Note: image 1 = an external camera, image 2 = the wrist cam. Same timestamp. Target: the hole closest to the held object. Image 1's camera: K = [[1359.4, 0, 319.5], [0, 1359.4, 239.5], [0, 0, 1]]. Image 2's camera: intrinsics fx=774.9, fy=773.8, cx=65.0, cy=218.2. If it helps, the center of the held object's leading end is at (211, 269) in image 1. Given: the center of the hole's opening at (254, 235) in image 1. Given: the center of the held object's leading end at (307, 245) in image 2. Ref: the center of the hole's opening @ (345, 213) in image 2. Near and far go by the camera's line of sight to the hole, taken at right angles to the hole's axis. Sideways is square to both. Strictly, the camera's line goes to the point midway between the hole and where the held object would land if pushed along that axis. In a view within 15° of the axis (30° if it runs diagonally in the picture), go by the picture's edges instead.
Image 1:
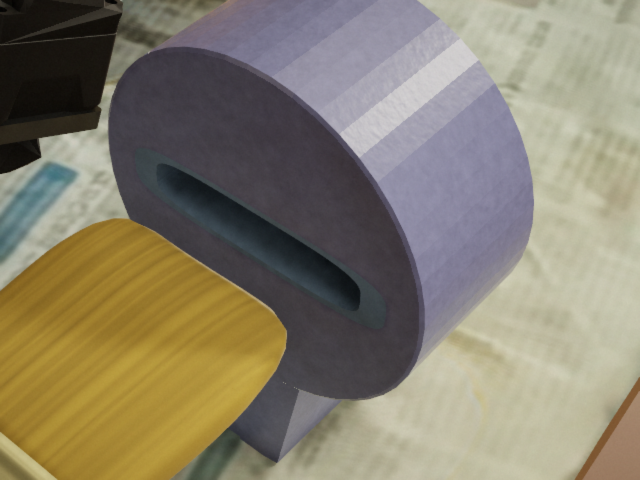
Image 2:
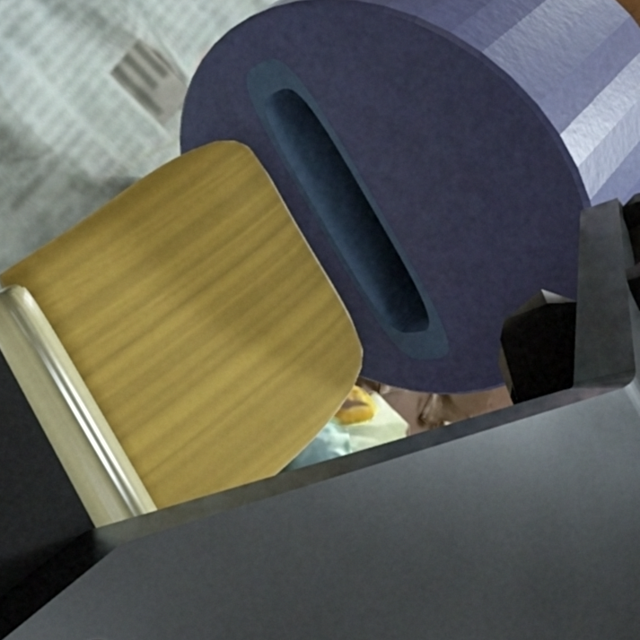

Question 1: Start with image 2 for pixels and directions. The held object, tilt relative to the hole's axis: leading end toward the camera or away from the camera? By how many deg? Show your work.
If it were straight, the held object would be seen about 47° from end-on
It's seen about 51° from end-on
Its rear end leans 51 - 47 = 4° away from the camera, so its leading end points toward the camera
Final answer: 4° toward
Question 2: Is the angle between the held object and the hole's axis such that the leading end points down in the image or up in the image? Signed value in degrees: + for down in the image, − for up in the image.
3
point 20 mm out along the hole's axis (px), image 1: (193, 283)
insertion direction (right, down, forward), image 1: [0.63, -0.53, 0.57]
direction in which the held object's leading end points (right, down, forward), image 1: [0.65, -0.57, 0.50]
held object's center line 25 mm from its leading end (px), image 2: (224, 308)
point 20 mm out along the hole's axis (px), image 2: (292, 260)
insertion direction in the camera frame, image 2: [0.72, -0.48, 0.50]
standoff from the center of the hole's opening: 14.3 mm
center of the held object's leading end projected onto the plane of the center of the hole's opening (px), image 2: (345, 213)
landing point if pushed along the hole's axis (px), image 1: (253, 235)
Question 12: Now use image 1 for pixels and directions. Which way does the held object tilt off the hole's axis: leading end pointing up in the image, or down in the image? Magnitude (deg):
1° up
